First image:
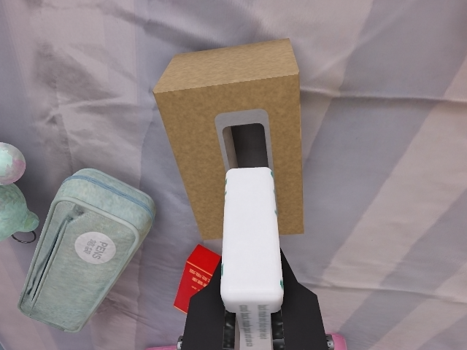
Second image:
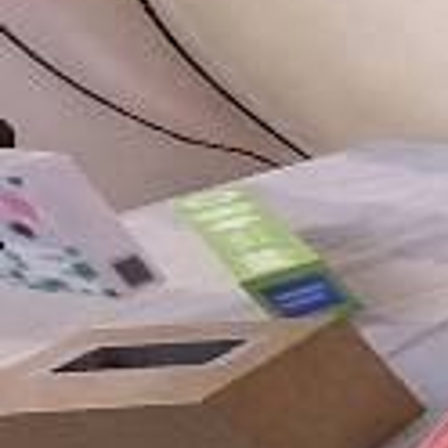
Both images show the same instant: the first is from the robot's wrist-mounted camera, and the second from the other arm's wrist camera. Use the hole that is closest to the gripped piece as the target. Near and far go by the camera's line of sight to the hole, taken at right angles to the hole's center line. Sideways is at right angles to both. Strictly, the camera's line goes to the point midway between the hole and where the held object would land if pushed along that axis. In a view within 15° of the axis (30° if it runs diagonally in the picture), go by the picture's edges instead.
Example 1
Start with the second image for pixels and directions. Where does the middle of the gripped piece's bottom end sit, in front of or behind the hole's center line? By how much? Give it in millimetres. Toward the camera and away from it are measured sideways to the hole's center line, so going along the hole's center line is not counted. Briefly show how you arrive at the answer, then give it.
The second image: leading end at (67, 284), hole at (150, 355)
The first image: leading end at (251, 209), hole at (249, 173)
Let g be the gap along the axis, d the offset away from the second image's camera, and s the offset downward in the second image
s ≈ 1.0 mm
In the second image it looks 30.9 mm out along the axis: 0.96 g + 0.29 d = 30.9
In the first image it looks 15.9 mm out along the axis: 0.62 g - 0.69 d - 0.37 s = 15.9
Solving: g = 30.9 mm, d = 4.2 mm
Answer: 4.2 mm behind
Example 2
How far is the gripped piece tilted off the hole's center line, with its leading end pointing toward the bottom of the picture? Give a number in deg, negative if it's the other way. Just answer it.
+6
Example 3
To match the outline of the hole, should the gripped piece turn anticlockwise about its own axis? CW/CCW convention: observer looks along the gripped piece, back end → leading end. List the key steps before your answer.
Across its leading end, its midline runs from (40, 294) to (92, 274)
Matched to the hole, that would run from (43, 294) to (90, 274)
So it's rolled about 5° clockwise
Answer: Yes
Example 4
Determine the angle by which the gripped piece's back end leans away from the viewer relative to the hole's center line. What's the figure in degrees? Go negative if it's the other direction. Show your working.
If it were straight, the gripped piece would be seen about 76° from end-on
It's seen about 69° from end-on
Its back end leans 76 - 69 = 7° toward the viewer, so its leading end points away from the viewer
Answer: -7
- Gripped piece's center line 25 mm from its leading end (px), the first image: (253, 261)
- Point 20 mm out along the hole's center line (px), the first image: (249, 199)
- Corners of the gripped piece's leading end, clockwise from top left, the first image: (226, 166), (271, 164), (270, 241), (237, 242)
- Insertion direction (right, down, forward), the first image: [0.05, -0.62, 0.78]
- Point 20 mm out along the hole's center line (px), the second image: (102, 311)
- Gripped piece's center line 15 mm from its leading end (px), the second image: (34, 247)
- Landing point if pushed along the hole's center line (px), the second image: (144, 354)
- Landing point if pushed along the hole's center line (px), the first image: (252, 167)
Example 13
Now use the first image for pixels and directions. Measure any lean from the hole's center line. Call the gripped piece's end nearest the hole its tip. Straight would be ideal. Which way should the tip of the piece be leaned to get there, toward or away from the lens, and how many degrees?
Away from the lens, 9°
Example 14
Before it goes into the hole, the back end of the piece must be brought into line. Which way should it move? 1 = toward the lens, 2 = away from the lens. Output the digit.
1
